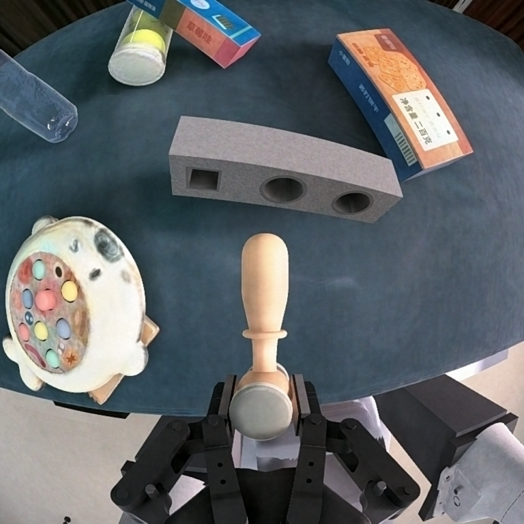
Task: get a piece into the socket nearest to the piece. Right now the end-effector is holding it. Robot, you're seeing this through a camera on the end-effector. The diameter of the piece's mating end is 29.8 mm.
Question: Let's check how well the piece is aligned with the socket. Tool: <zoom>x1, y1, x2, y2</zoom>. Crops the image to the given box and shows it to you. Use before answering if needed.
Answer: <zoom>80, 110, 390, 420</zoom>
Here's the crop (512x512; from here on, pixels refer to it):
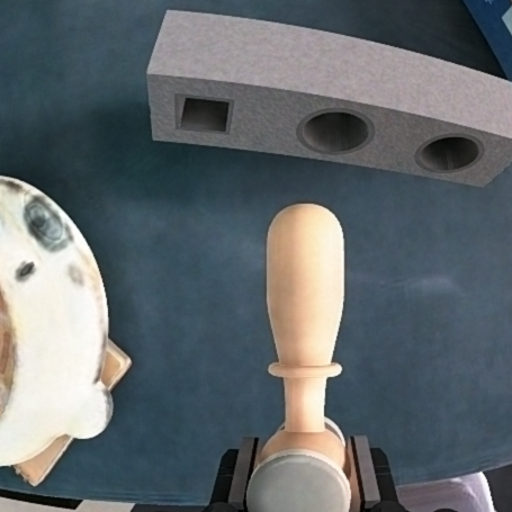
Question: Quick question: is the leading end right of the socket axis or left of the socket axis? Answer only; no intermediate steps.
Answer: Left
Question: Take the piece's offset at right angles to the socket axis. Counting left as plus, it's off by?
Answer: 13.3 mm
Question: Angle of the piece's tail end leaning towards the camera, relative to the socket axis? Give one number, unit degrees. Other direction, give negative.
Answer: -12
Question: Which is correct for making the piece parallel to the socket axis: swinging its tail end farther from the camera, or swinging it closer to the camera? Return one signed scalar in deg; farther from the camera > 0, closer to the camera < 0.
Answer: -12
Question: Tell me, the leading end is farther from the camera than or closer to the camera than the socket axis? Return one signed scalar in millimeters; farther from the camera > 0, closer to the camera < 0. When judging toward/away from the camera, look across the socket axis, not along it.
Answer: -7.0
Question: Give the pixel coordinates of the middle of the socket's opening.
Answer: (335, 132)
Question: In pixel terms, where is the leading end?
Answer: (305, 205)
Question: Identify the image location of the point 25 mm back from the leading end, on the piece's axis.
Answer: (305, 267)
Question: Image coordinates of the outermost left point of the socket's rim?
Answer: (302, 133)
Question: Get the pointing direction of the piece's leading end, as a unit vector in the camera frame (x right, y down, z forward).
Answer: [0.00, -0.98, 0.17]
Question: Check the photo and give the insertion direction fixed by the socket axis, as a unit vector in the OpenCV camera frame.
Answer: [0.01, -0.93, 0.37]
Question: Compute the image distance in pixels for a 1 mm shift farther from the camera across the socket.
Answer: 1.3
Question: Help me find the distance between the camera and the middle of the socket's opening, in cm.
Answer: 20.4 cm
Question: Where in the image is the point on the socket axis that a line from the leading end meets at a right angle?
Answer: (338, 213)
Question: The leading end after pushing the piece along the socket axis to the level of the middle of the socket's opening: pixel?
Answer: (306, 123)
